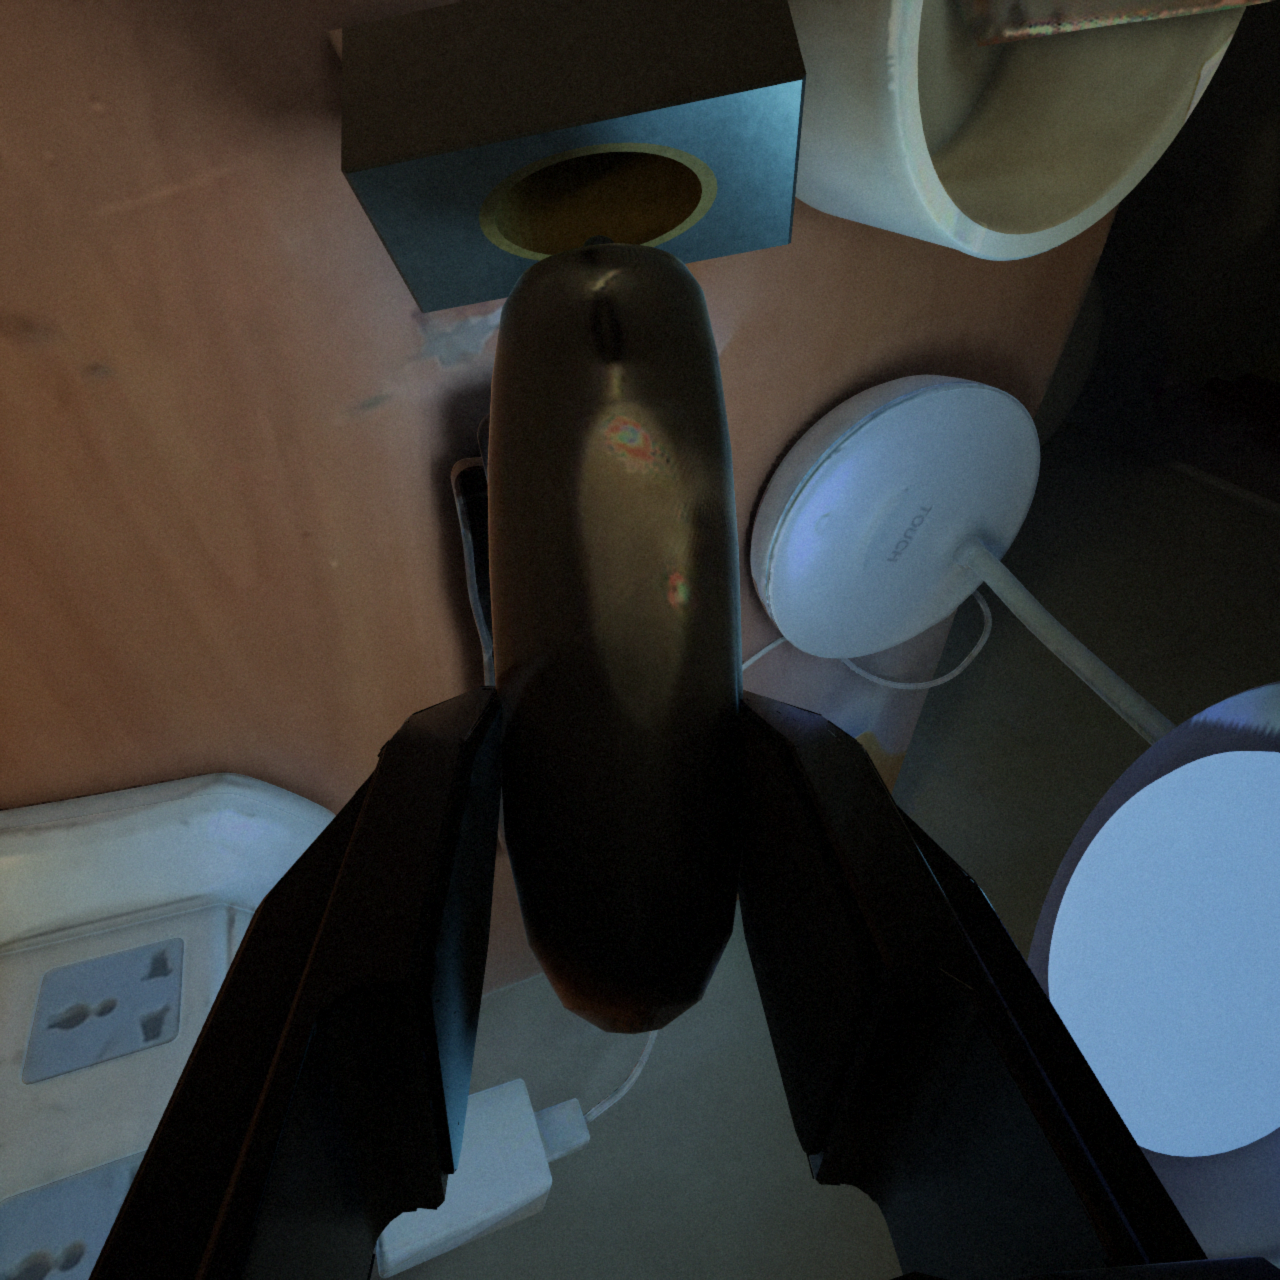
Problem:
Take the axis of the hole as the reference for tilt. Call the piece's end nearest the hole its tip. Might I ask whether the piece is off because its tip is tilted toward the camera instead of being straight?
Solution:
No
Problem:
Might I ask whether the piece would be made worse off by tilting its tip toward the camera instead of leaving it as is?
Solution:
No
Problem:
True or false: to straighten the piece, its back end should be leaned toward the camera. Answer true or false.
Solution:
false
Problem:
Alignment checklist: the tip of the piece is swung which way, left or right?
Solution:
right
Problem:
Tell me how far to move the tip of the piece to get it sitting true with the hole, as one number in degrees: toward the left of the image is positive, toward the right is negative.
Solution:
3°
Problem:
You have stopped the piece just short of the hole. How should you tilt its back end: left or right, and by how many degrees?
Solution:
Right, 3°
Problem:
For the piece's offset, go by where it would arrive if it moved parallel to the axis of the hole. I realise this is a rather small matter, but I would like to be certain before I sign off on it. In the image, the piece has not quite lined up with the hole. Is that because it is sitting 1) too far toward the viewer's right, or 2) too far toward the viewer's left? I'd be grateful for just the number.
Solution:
2
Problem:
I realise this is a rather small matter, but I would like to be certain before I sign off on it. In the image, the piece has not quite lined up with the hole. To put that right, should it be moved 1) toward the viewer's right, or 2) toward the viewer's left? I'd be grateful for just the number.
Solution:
1
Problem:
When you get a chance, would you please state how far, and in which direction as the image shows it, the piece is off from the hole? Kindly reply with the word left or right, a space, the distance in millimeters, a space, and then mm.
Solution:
left 0.7 mm
